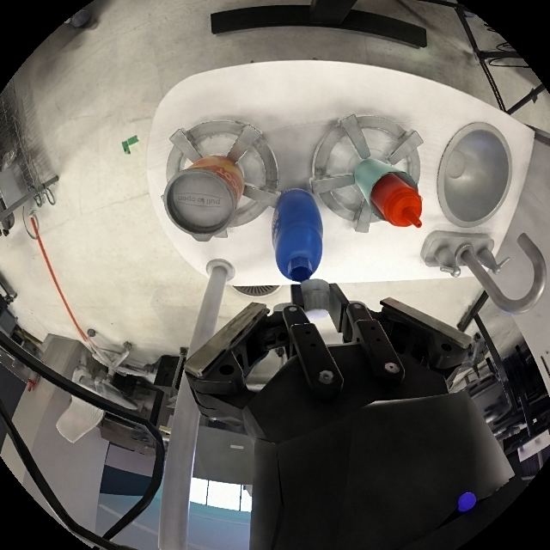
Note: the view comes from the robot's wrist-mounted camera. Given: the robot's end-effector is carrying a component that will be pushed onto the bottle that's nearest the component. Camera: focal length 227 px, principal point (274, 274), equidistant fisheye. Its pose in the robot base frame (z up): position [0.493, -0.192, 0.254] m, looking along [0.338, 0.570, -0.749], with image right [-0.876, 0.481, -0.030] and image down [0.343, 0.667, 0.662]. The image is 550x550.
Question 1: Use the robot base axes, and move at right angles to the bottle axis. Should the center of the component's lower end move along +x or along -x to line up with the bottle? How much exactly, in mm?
7.8 mm +x
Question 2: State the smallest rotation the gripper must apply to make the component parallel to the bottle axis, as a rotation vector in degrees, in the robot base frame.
[14, -5, 0]
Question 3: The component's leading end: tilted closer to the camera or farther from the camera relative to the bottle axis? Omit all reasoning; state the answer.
closer
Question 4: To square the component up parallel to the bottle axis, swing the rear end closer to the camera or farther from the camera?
closer
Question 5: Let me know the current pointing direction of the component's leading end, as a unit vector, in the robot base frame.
[-0.09, -0.24, -0.97]
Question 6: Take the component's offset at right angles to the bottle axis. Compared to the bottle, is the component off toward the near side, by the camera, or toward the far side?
Toward the far side, 2.5 mm.
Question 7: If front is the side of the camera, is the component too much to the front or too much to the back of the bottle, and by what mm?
Too much to the back, 2.5 mm.
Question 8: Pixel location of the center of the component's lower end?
(313, 286)
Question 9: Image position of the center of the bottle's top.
(300, 274)
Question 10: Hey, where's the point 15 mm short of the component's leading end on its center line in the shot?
(315, 304)
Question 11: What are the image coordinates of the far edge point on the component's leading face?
(313, 294)
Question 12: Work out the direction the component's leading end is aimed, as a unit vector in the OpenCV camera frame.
[-0.01, -0.83, 0.56]
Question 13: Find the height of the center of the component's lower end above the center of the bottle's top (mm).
13.9
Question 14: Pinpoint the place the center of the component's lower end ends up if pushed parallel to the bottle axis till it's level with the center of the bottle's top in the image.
(311, 275)
